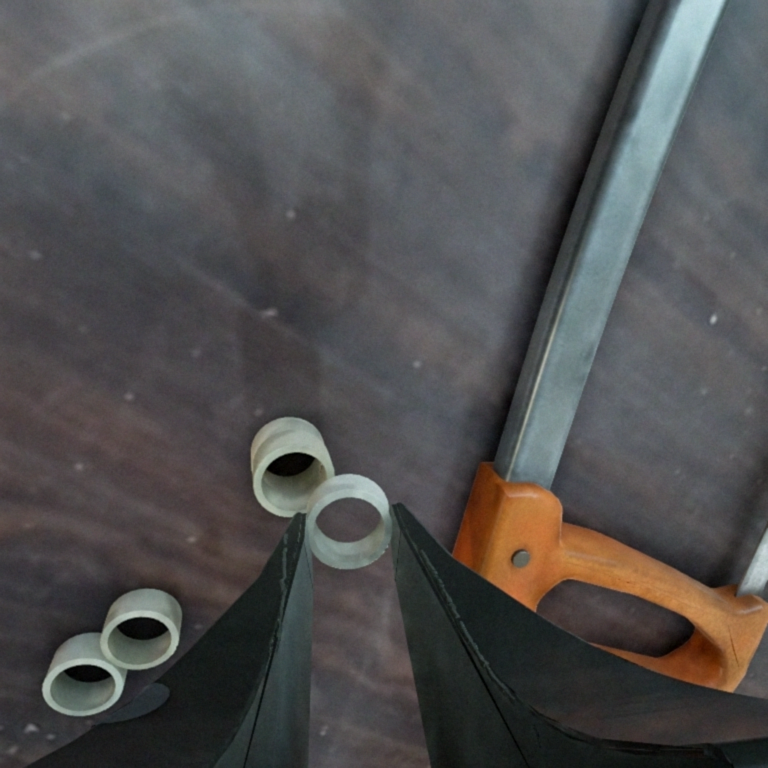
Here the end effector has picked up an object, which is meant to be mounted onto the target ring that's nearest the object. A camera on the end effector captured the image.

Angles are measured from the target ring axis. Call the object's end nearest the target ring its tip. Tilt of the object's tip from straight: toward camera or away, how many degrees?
Away, 7°

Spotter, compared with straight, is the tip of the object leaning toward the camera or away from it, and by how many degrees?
Away from the camera, 7°

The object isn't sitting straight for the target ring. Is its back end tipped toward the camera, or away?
Toward

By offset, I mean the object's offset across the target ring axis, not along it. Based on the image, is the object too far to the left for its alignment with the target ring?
No

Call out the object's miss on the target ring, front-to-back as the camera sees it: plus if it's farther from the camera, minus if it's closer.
+8.7 mm

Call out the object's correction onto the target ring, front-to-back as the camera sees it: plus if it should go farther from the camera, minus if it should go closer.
-8.7 mm

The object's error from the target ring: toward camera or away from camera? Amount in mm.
Away from camera, 8.7 mm.

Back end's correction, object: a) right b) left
a

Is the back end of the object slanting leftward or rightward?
It slants leftward.

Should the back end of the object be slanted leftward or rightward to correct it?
It should be slanted rightward.
